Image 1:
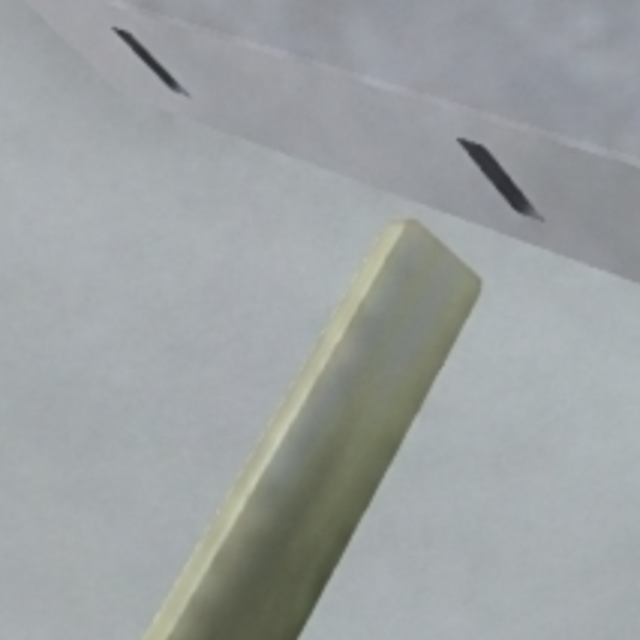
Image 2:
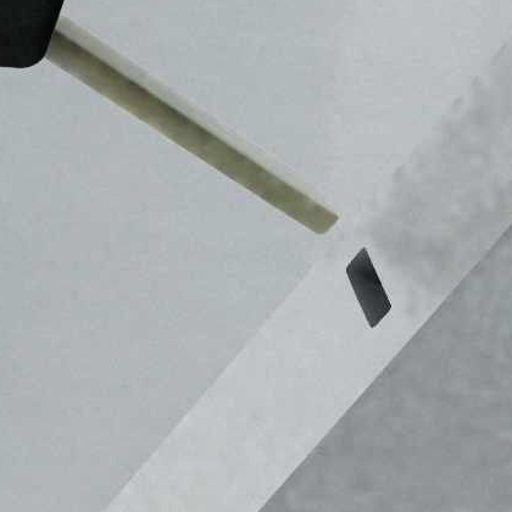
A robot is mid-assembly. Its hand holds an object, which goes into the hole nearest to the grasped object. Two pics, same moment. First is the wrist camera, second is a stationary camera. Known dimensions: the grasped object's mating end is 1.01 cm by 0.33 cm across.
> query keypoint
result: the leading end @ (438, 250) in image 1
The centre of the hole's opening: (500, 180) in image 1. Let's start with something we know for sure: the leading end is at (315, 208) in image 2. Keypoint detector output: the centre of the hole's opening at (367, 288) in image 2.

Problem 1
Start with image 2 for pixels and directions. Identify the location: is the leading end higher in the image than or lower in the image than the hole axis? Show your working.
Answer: Leading end at (315, 208), hole at (367, 288)
Gap along the axis ≈ 9.8 mm
Pushed straight in, it lands at (378, 233)
Its miss has a component of 54.8 px up in the image
Scale that way ≈ 8.6 px/mm
Offset = 54.8 / 8.6 = 6.4 mm
Answer: higher
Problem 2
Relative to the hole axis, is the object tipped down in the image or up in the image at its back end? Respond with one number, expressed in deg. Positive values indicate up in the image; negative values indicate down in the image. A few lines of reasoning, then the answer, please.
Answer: Leading end at (315, 208)
30 mm back along its center line: (141, 94)
If it were straight, that would be at (110, 128)
The difference has a component of 42.3 px up in the image
At about 9.07 px/mm, that's 42.3 / 9.07 = 4.7 mm
Its back end leans asin(4.7 / 30) = 9° that way, so its leading end points down in the image
Answer: 9
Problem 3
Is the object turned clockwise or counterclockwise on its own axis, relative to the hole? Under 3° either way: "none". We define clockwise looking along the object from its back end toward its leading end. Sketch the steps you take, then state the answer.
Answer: Across its leading end, its midline runs from (306, 218) to (323, 198)
Matched to the hole, that would run from (305, 217) to (324, 200)
So it's rolled about 11° counterclockwise
Answer: counterclockwise
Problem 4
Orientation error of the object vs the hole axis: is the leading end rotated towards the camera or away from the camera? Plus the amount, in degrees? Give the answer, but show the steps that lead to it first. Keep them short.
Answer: If it were straight, the object would be seen about 54° from end-on
It's seen about 49° from end-on
Its back end leans 54 - 49 = 5° towards the camera, so its leading end points away from the camera
Answer: 5° away
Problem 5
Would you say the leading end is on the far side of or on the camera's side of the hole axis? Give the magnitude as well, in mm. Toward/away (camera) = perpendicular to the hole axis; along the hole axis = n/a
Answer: 1.9 mm to the far side
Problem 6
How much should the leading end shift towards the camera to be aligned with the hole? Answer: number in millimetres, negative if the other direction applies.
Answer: 1.9
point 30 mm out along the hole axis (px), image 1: (289, 466)
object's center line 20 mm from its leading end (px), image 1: (318, 463)
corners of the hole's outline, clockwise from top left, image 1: (452, 135), (484, 145), (546, 222), (515, 211)
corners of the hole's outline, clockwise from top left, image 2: (364, 245), (392, 307), (371, 331), (343, 269)
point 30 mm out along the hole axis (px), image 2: (167, 211)
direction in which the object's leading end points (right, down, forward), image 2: [0.64, 0.42, 0.64]
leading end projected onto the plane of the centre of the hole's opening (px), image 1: (507, 156)
